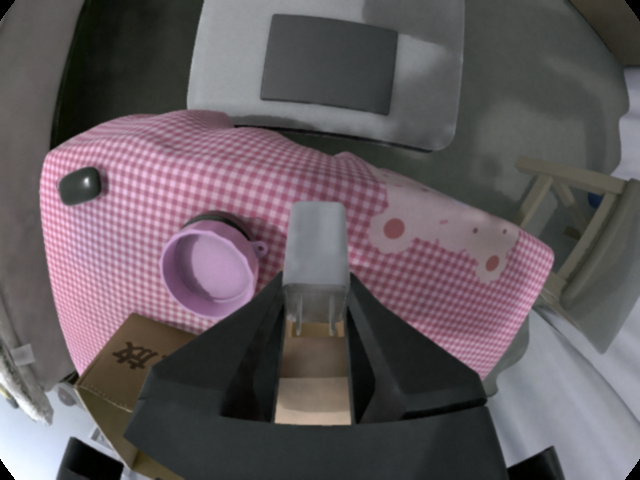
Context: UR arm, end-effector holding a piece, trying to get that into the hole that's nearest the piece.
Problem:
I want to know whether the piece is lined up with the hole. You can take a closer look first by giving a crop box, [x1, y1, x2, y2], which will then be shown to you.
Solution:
[200, 170, 420, 390]
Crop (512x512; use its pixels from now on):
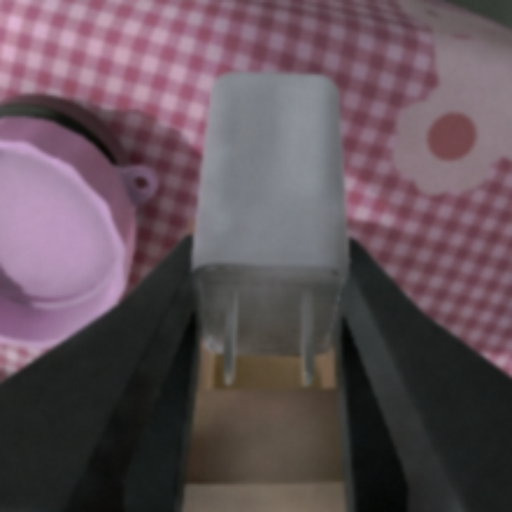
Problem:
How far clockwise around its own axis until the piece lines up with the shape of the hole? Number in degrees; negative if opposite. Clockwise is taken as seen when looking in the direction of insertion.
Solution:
-2
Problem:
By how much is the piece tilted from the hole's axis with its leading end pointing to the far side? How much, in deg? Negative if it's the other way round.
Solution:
30
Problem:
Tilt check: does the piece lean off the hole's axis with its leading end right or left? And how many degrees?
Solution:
left, 1°
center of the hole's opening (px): (268,324)
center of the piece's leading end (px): (269,266)
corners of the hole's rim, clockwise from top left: (212,274), (319,273), (340,387), (201,389)
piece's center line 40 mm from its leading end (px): (273,156)
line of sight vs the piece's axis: 29°
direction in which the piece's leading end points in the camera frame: [-0.03, 0.62, 0.78]
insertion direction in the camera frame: [-0.01, 0.93, 0.36]
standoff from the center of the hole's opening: 16.3 mm
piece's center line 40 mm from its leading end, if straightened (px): (271,95)
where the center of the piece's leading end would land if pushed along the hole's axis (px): (269,324)
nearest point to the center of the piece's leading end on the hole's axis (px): (268,267)
